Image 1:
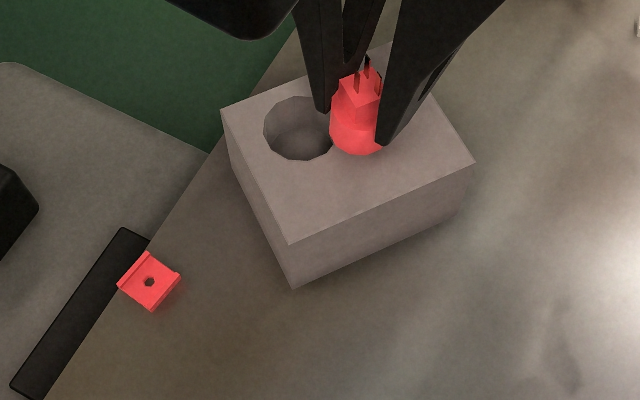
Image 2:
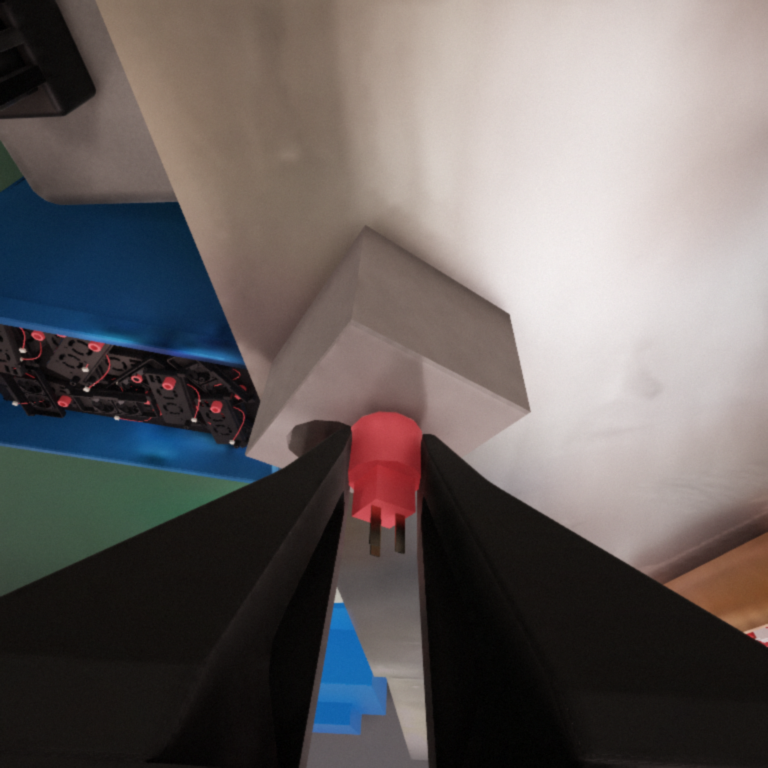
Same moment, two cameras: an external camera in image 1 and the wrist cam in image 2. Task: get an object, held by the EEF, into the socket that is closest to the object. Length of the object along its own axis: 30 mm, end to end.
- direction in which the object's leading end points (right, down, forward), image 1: [-0.02, 0.45, 0.90]
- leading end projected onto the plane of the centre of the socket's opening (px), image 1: (359, 131)

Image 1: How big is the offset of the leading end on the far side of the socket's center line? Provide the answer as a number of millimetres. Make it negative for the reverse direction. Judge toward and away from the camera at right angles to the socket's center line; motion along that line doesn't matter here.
-1

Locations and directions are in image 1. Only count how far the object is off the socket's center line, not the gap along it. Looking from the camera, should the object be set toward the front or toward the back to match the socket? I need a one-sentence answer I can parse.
It should be set toward the back.
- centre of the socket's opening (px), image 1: (301, 127)
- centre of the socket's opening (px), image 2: (328, 445)

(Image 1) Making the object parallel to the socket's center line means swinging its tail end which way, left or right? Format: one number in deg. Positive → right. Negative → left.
-1
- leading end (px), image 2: (386, 431)

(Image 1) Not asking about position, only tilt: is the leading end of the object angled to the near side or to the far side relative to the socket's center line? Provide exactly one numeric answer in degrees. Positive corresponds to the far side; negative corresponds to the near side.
0
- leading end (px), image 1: (359, 130)
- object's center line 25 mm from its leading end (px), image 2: (382, 530)
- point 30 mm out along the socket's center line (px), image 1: (298, 64)
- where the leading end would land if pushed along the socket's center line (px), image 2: (386, 430)
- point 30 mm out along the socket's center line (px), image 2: (310, 563)

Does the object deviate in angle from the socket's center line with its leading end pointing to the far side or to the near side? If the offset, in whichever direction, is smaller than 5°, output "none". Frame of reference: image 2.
none
